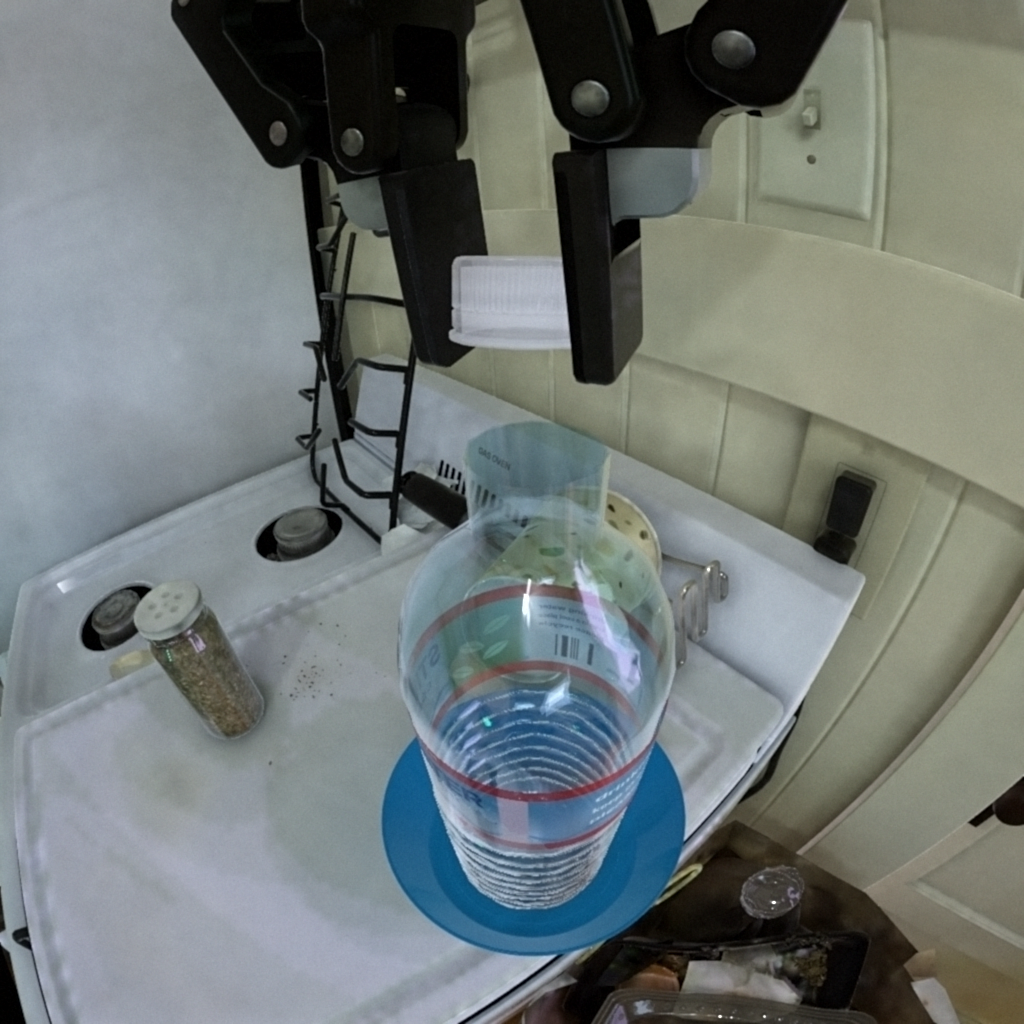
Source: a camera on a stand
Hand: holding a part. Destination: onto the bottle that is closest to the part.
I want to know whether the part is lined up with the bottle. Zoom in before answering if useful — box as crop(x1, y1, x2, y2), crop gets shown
crop(350, 200, 730, 580)
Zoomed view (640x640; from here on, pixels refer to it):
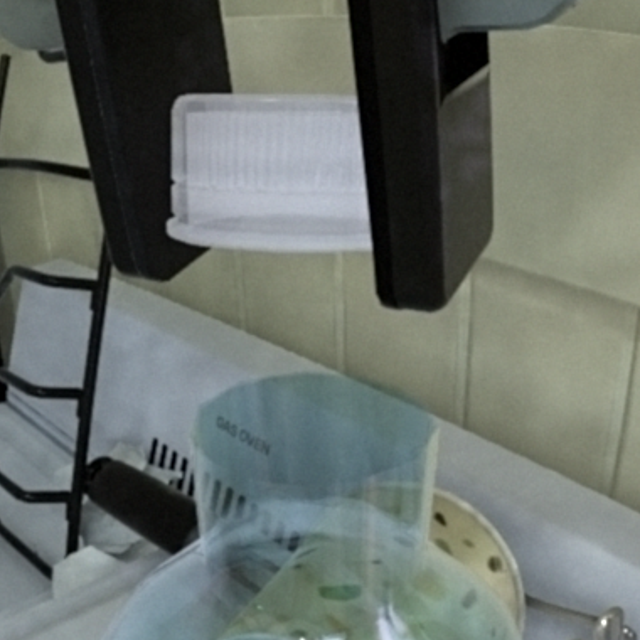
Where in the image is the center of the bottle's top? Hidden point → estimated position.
[312, 420]
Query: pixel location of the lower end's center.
[297, 229]
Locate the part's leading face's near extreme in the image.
[297, 253]
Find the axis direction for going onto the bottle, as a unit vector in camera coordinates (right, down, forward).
[0.04, 0.83, 0.56]
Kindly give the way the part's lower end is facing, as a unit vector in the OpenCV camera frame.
[-0.01, 0.87, 0.48]
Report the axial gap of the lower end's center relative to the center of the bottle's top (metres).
0.015 m
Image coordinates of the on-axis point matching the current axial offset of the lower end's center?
[309, 273]
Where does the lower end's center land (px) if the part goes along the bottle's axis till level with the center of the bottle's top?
[301, 355]
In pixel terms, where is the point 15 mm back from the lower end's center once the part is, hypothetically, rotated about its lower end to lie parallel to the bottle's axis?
[293, 95]
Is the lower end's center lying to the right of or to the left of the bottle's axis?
left
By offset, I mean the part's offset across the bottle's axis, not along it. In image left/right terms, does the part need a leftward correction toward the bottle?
No
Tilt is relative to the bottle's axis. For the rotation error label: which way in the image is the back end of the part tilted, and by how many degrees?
Right, 2°
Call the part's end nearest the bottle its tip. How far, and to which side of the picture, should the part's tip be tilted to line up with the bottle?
2° to the right
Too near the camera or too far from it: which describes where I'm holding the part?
Too far from it.
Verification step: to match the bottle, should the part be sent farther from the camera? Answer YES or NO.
NO
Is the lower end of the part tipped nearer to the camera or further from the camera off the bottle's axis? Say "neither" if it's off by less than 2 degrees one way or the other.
nearer
